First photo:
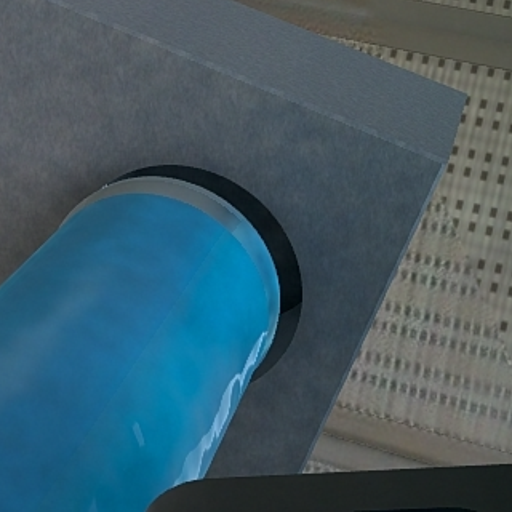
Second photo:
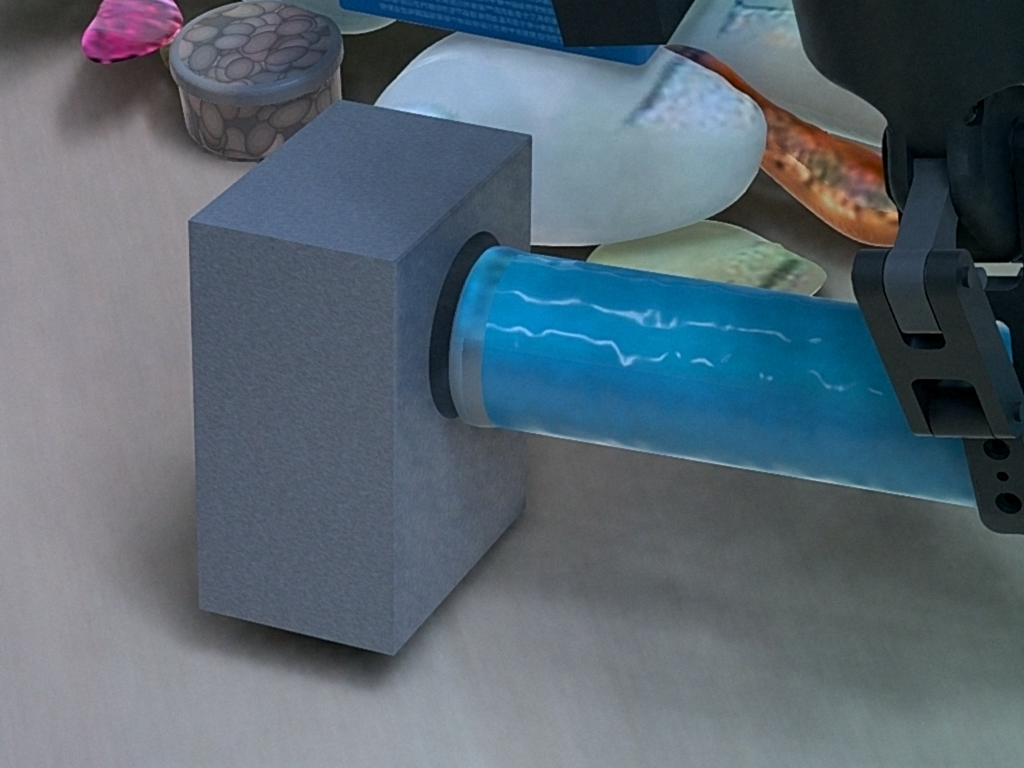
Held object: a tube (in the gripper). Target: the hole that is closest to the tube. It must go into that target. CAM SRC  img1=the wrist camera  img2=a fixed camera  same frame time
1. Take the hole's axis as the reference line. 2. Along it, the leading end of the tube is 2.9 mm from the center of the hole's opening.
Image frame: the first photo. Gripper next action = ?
Swing the tube's rear end 3° toward the top of the picture, pivoting on its leading end. Shift the tube 2.1 mm right. Then push it straight in.
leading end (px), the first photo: [165, 285]
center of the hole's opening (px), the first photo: [179, 283]
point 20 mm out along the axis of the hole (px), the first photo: [148, 322]
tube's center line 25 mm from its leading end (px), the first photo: [124, 342]
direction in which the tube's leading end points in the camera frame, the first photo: [0.33, -0.34, 0.88]
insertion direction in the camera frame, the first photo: [0.34, -0.29, 0.90]
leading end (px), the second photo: [478, 334]
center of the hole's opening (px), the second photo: [468, 325]
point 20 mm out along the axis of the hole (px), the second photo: [539, 339]
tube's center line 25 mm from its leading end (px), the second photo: [570, 349]
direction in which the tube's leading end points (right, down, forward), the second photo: [-0.94, -0.15, 0.32]
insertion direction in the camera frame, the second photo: [-0.92, -0.19, 0.35]
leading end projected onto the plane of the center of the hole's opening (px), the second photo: [468, 332]
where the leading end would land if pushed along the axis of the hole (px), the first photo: [169, 279]
